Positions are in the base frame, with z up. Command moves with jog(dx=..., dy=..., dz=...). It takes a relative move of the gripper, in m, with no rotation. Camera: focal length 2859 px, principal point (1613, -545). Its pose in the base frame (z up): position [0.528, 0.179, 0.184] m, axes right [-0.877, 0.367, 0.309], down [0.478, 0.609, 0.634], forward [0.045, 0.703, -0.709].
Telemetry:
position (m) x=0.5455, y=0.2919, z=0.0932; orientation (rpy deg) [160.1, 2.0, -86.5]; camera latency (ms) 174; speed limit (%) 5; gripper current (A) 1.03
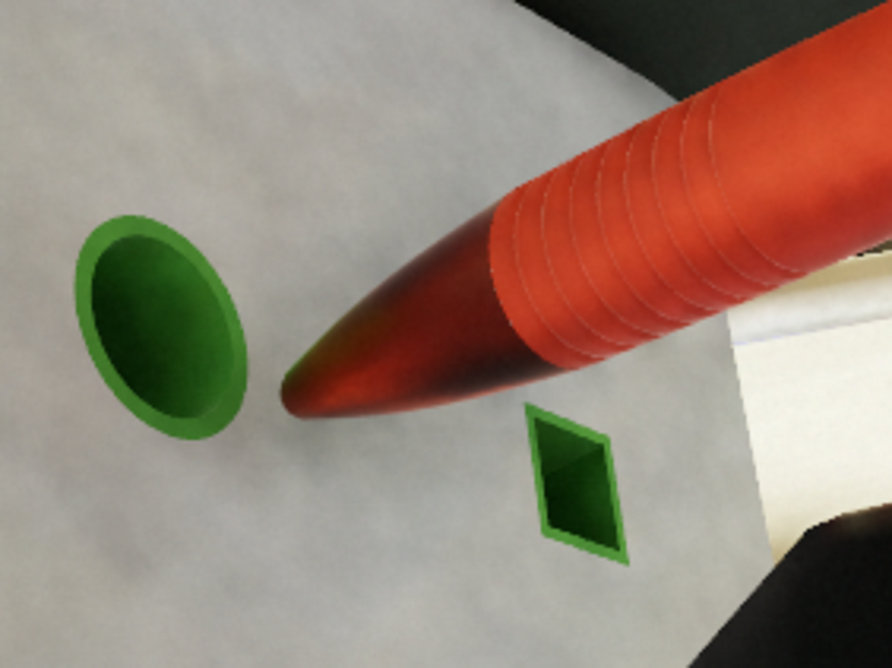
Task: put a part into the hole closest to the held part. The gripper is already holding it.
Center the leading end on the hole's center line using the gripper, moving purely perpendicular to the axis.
jog(dx=0.0000, dy=-0.0071, dz=-0.0029)
